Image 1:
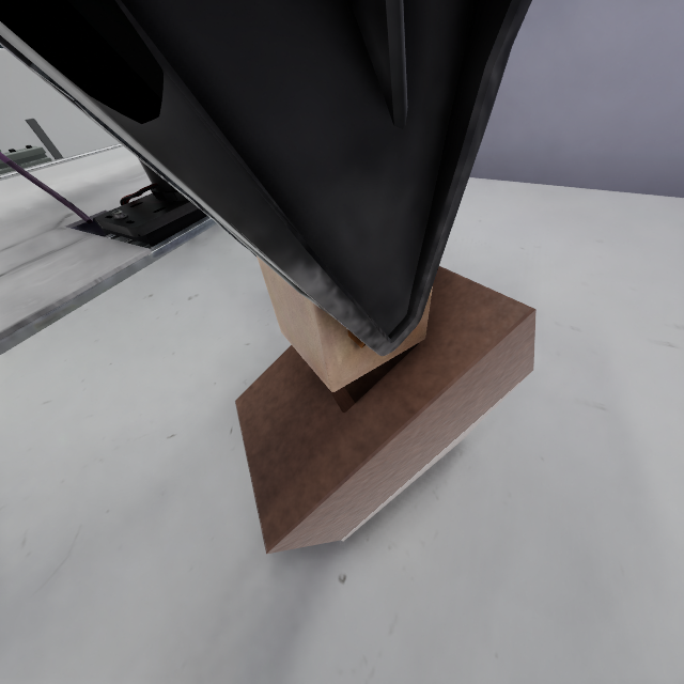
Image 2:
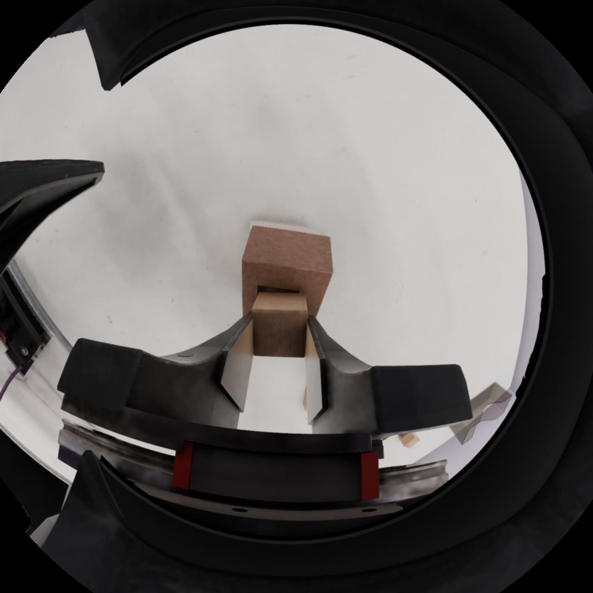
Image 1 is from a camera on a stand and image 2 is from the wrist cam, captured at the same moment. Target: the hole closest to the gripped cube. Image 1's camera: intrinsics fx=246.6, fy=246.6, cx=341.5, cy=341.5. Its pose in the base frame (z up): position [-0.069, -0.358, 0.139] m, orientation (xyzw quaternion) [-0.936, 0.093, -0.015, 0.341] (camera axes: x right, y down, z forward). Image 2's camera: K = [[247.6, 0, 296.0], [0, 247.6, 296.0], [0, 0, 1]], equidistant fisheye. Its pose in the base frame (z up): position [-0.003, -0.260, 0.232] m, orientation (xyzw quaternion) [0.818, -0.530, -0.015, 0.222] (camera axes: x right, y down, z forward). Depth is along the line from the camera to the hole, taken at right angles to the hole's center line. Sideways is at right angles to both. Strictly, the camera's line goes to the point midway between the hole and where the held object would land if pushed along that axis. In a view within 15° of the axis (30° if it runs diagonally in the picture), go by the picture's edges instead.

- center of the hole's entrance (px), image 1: (356, 344)
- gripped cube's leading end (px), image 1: (348, 336)
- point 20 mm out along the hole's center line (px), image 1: (319, 309)
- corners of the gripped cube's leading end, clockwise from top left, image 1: (280, 333), (359, 299), (426, 339), (332, 394)
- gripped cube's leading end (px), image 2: (281, 313)
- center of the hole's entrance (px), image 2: (277, 303)
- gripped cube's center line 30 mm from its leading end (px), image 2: (279, 334)
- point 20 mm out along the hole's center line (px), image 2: (274, 327)
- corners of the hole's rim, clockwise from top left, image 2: (254, 284), (303, 291), (296, 318), (253, 313)
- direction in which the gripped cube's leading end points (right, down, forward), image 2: [-0.01, -0.33, 0.94]
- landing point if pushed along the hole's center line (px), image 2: (282, 303)
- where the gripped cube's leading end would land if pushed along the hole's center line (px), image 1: (363, 349)
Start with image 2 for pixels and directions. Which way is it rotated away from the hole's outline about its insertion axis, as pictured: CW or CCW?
CCW
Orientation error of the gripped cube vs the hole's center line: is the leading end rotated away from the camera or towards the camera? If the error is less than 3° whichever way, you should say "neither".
away
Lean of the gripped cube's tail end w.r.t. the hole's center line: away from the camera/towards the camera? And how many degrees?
towards, 31°
